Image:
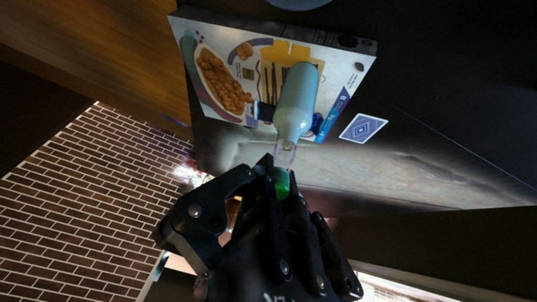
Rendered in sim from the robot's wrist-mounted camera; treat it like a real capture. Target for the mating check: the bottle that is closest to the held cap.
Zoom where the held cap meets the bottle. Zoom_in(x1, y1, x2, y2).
zoom_in(220, 140, 320, 240)
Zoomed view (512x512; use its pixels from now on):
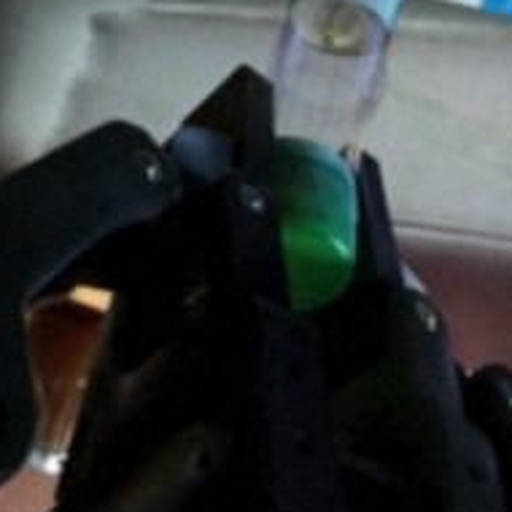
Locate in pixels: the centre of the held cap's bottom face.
(287, 185)
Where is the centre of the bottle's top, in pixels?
(306, 159)
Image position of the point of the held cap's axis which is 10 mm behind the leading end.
(285, 224)
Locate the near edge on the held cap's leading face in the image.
(295, 135)
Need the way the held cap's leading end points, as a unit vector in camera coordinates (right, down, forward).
[0.08, -0.59, 0.80]
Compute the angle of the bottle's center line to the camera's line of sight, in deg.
66
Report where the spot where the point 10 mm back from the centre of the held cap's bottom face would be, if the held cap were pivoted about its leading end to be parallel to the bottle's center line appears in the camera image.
(274, 233)
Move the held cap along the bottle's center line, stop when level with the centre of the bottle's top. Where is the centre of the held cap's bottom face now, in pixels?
(294, 156)
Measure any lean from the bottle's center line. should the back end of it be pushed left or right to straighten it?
left
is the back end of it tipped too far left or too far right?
right
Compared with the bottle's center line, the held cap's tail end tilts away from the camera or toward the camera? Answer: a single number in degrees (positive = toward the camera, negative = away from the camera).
+23
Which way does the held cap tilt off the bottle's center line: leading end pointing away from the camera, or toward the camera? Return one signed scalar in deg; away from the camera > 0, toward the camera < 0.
+23
